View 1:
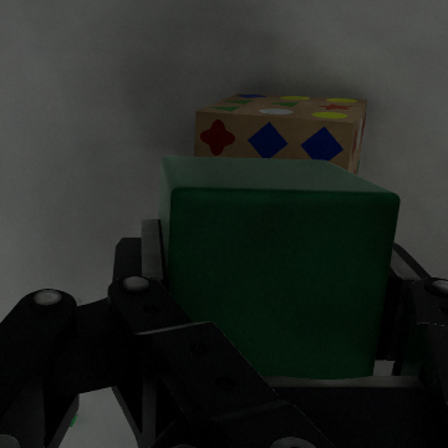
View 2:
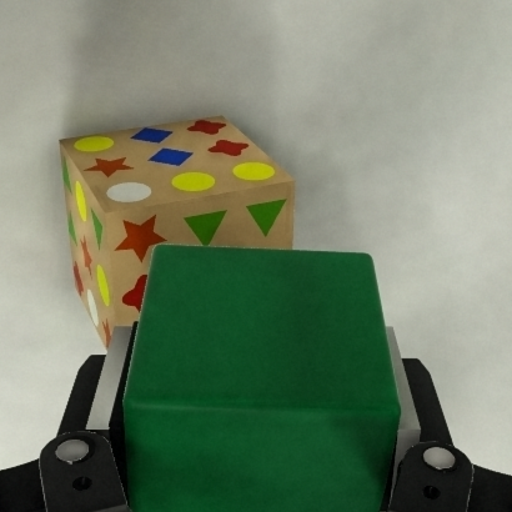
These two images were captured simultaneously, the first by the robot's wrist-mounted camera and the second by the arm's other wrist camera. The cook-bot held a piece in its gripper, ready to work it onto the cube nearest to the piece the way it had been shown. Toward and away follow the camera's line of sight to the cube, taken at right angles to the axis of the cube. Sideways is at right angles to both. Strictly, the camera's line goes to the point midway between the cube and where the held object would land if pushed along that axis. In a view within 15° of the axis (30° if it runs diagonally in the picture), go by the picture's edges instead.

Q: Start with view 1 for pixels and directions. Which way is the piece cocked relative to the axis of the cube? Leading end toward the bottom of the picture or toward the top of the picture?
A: Down

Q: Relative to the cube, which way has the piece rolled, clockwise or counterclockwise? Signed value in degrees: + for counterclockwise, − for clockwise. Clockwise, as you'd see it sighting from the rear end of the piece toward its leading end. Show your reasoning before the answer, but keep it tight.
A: Across its leading end, its midline runs from [157, 235] to [318, 239]
Matched to the cube, that would run from [157, 236] to [318, 238]
So it's rolled about 1° clockwise
Answer: -1

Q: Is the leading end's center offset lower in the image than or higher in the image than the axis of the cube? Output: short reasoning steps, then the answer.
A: Leading end at [237, 237], cube at [264, 192]
Gap along the axis ≈ 32.6 mm
Pushed straight on, it lands at [261, 206]
Its miss has a component of 14.9 px toward the bottom of the picture
Scale that way ≈ 2.7 px/mm
Offset = 14.9 / 2.7 = 5.5 mm
Answer: Lower

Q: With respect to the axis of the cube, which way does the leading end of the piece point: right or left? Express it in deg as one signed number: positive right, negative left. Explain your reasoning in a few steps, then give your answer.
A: Leading end at [237, 237]
30 mm back along its center line: [258, 270]
If it were straight, that would be at [208, 275]
The difference has a component of 47.5 px right
At about 3.81 px/mm, that's 47.5 / 3.81 = 12.5 mm
Its rear end leans asin(12.5 / 30) = 25° that way, so its leading end points left
Answer: -25

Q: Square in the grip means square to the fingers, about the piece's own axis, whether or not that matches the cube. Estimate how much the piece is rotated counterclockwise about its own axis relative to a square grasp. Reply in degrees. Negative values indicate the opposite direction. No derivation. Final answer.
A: -1
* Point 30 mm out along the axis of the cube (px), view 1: [242, 218]
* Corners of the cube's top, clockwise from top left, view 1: [194, 111], [356, 121], [335, 274], [189, 250]
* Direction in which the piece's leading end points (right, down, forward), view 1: [0.00, -0.28, 0.96]
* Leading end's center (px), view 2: [258, 328]
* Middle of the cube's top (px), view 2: [207, 282]
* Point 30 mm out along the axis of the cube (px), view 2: [251, 341]
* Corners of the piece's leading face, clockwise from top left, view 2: [153, 240], [372, 249], [348, 404], [158, 397]
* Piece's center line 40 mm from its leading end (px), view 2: [256, 457]
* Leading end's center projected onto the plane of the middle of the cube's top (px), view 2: [209, 264]
